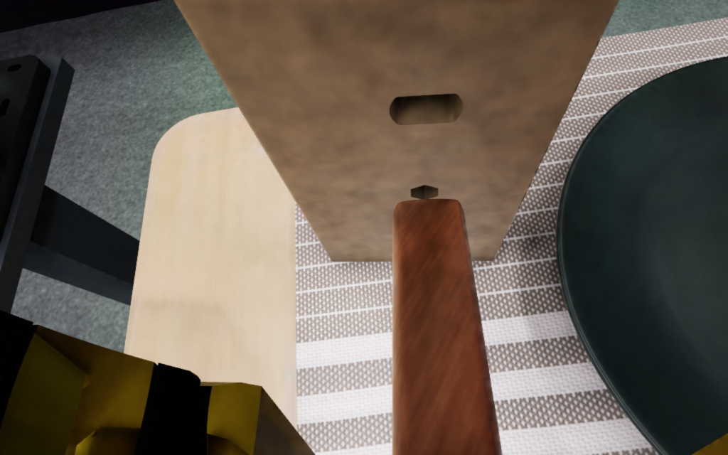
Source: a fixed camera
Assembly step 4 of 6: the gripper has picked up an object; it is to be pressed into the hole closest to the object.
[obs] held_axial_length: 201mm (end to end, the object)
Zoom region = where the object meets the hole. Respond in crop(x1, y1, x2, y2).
crop(210, 15, 650, 455)
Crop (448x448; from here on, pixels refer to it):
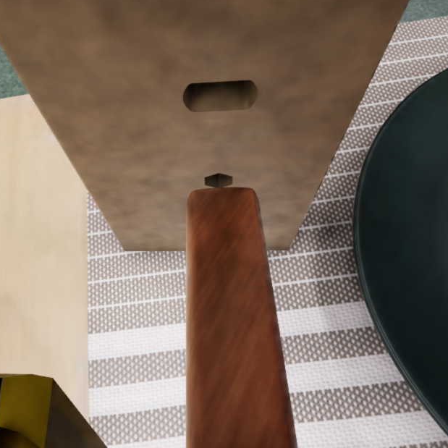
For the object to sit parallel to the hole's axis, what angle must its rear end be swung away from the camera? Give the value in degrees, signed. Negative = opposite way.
+27
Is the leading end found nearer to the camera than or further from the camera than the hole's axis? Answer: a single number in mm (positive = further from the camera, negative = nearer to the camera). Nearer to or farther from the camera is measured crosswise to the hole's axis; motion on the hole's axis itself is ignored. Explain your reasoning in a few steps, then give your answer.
Leading end at (221, 199), hole at (219, 97)
Gap along the axis ≈ 22.8 mm
Pushed straight in, it lands at (219, 119)
Its miss has a component of 22.3 px further from the camera
Scale that way ≈ 2.57 px/mm
Offset = 22.3 / 2.57 = 8.7 mm
Final answer: +8.7
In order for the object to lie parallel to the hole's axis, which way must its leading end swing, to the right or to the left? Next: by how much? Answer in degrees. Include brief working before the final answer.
Leading end at (221, 199)
50 mm back along its center line: (238, 409)
If it were straight, that would be at (228, 439)
The difference has a component of 9.4 px to the right
At about 6.18 px/mm, that's 9.4 / 6.18 = 1.5 mm
Its rear end leans asin(1.5 / 50) = 2° that way, so its leading end points to the left
Final answer: 2° right
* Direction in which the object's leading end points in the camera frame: [0.07, -0.63, 0.77]
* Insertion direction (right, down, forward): [0.04, -0.91, 0.40]
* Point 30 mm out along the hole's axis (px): (223, 211)
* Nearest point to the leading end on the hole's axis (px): (222, 181)
